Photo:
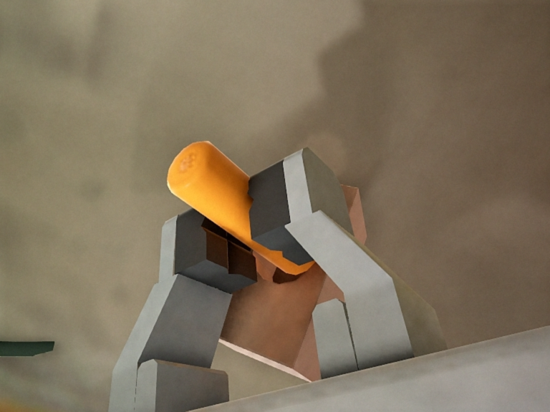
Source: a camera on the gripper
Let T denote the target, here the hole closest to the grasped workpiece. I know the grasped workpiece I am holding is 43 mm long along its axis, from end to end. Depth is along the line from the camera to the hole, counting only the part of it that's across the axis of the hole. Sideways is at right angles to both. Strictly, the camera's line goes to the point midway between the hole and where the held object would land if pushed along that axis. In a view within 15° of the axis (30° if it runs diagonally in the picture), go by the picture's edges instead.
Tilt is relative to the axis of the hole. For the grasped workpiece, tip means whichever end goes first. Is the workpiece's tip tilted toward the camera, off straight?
Yes.
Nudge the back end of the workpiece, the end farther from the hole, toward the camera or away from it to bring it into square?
Toward the camera
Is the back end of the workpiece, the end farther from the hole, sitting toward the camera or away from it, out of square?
Away from it
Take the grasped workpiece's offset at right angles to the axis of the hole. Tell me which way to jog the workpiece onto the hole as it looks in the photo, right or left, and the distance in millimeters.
Left, 4.3 millimeters
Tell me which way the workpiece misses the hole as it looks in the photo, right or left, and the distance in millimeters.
Right, 4.3 millimeters
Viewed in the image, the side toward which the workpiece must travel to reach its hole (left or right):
Left
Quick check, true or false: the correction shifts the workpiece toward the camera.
False
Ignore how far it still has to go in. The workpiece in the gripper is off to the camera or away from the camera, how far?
To the camera, 4.6 mm.
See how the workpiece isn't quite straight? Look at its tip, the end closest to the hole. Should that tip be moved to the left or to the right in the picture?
Left
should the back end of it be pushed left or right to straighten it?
right
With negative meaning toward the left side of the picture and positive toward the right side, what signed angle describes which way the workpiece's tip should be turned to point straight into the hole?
-15°
